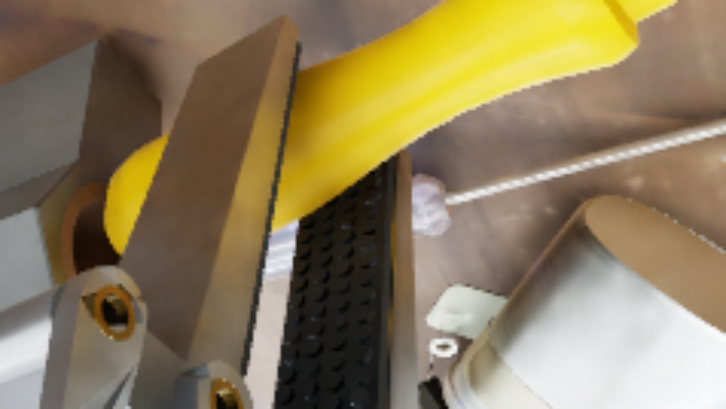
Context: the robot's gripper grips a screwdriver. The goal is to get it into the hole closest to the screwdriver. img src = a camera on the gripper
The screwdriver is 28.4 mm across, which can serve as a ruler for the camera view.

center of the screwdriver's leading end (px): (127, 231)
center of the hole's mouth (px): (119, 270)
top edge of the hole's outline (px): (95, 199)
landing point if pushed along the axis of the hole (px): (122, 233)
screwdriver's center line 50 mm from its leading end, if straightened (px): (338, 158)
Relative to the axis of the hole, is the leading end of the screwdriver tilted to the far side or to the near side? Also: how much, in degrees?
far side, 7 deg
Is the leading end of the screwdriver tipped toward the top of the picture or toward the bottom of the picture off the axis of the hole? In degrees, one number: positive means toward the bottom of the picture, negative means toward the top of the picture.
7
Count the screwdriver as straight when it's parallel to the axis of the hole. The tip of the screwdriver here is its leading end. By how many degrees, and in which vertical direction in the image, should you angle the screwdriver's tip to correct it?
7° up
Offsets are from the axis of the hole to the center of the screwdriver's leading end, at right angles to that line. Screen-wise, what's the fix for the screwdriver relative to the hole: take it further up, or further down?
Take it further down on the screen.
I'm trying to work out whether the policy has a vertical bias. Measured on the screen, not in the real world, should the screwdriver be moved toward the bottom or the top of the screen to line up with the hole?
Bottom
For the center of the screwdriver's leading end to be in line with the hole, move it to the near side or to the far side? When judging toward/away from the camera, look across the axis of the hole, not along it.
near side
